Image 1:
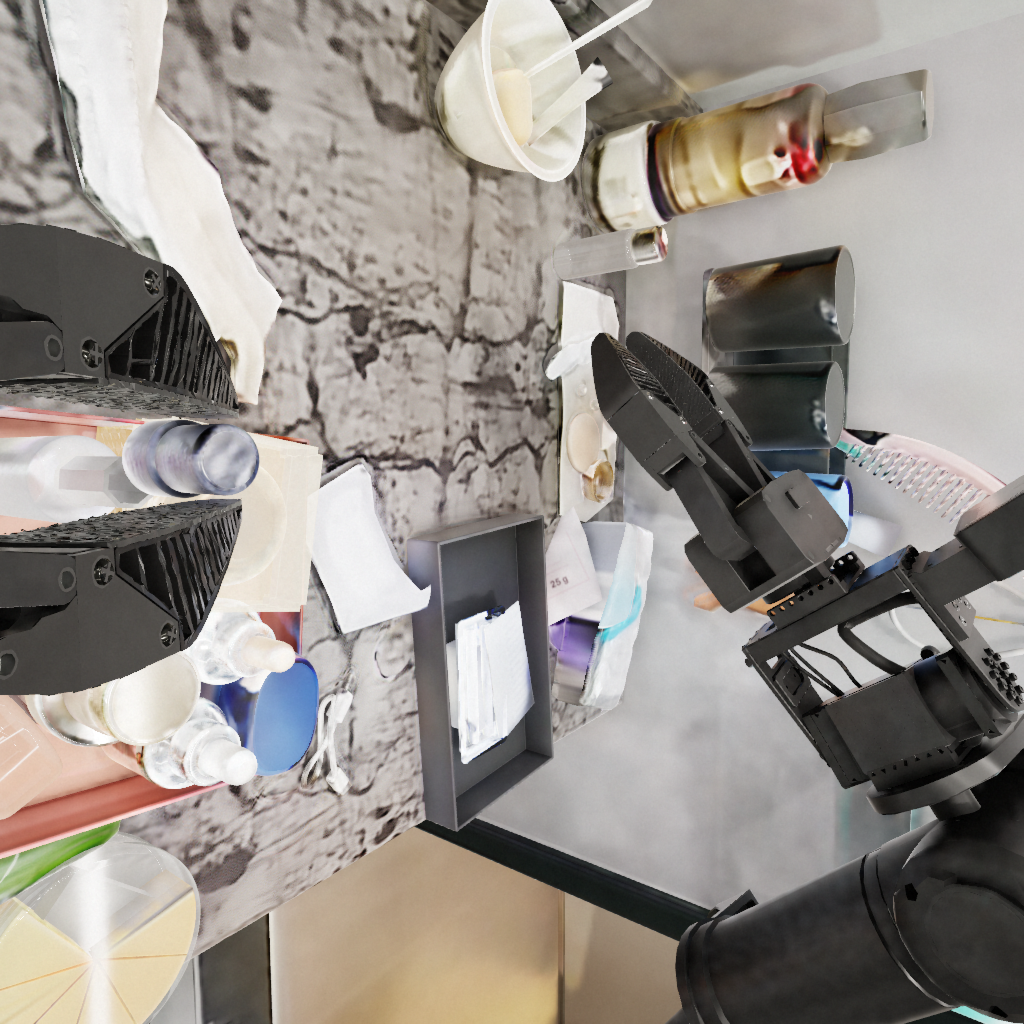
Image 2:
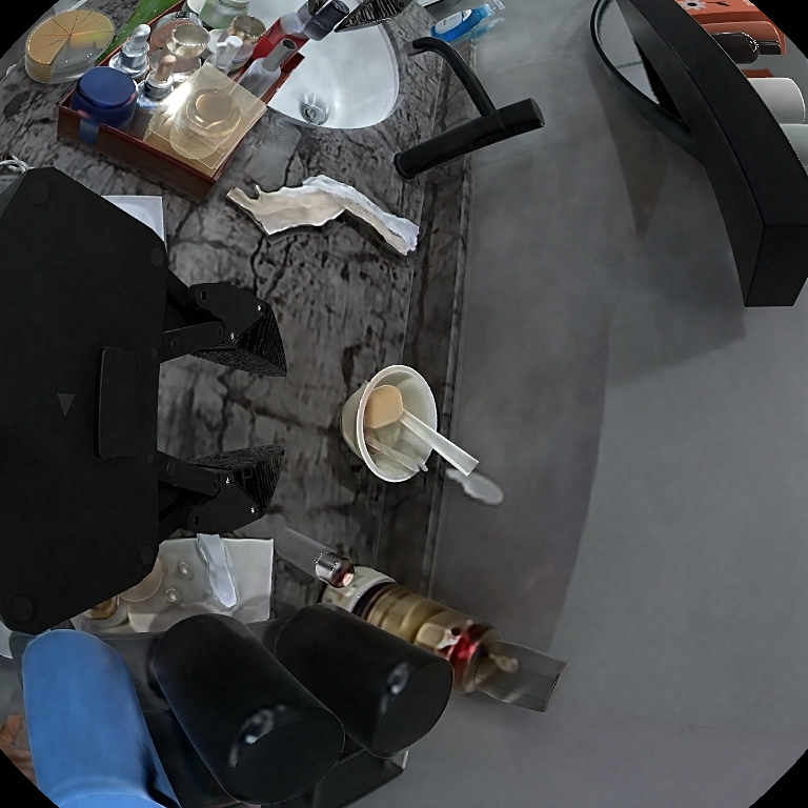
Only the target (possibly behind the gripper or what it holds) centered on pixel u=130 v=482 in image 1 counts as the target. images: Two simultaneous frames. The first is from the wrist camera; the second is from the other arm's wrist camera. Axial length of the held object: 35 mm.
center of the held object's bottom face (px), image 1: (161, 458)
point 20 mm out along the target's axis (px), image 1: (164, 484)
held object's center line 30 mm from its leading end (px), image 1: (219, 459)
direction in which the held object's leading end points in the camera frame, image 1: [-0.79, -0.05, 0.61]
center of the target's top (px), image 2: (289, 44)
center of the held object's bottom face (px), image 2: (312, 32)
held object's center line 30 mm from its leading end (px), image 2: (337, 9)
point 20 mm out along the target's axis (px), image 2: (303, 29)
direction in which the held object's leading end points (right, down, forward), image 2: [-0.74, 0.02, 0.67]
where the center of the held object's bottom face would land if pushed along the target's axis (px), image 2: (296, 47)
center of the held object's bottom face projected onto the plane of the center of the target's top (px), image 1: (124, 458)
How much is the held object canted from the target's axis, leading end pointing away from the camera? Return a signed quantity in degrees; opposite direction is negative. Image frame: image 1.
1.2
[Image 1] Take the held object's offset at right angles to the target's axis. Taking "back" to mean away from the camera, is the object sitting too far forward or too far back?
too far forward
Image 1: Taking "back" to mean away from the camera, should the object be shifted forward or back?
back
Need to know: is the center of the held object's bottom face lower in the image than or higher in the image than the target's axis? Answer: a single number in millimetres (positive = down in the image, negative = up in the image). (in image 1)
-7.2
